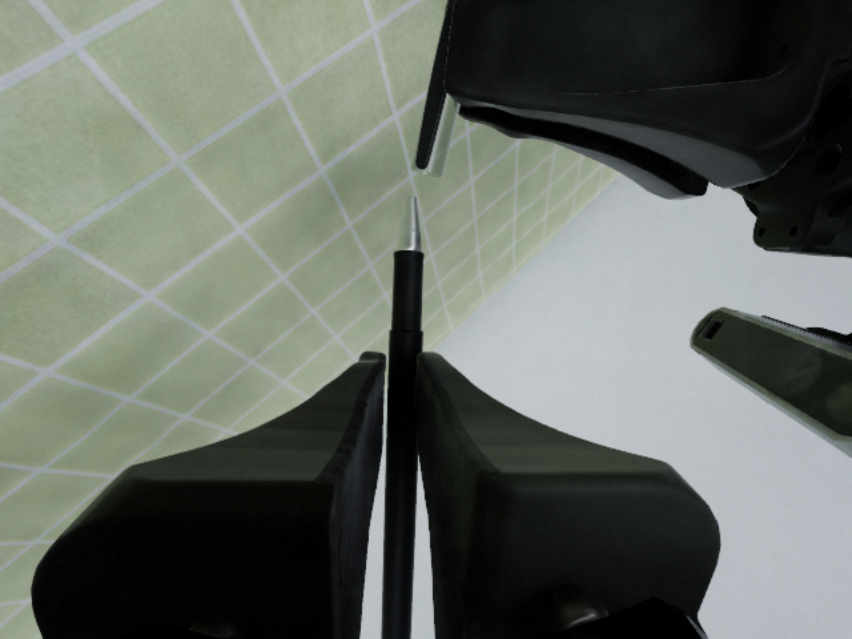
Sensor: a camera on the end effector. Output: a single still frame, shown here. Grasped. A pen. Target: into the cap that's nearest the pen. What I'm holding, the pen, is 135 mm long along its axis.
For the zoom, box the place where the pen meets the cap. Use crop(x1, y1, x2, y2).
crop(340, 110, 520, 290)
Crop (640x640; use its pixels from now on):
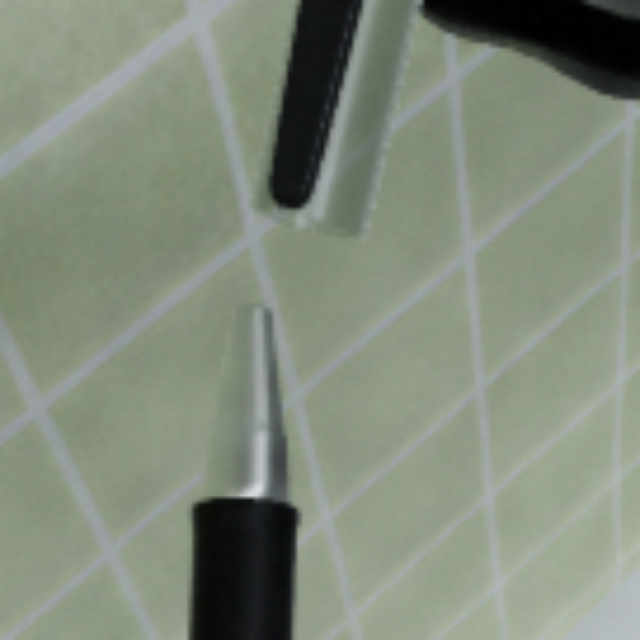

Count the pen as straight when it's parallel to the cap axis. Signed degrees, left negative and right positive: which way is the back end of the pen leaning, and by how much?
+11°

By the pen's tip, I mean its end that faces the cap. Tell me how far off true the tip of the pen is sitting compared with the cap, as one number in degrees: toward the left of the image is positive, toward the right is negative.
11°

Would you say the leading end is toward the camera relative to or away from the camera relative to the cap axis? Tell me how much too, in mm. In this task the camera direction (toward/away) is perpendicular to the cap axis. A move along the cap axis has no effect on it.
Unclear from this view: somewhere between 14 mm toward and 1 mm away. A closer look or another angle would help.

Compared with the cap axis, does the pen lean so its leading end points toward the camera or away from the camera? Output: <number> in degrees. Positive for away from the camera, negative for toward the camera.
+16

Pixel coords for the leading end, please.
x=252, y=309

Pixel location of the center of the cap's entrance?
x=307, y=224

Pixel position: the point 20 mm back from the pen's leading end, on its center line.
x=243, y=567

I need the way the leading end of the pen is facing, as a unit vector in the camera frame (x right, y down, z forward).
[0.03, -1.00, 0.01]

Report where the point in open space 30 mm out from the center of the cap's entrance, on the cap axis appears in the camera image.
x=226, y=586

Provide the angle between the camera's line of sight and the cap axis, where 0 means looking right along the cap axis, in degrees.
84°

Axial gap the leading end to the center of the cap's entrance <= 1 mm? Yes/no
No

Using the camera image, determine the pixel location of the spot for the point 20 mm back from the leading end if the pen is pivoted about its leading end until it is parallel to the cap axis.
x=197, y=560

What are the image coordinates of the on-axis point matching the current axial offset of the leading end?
x=286, y=320

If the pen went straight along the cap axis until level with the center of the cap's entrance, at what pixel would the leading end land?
x=274, y=207
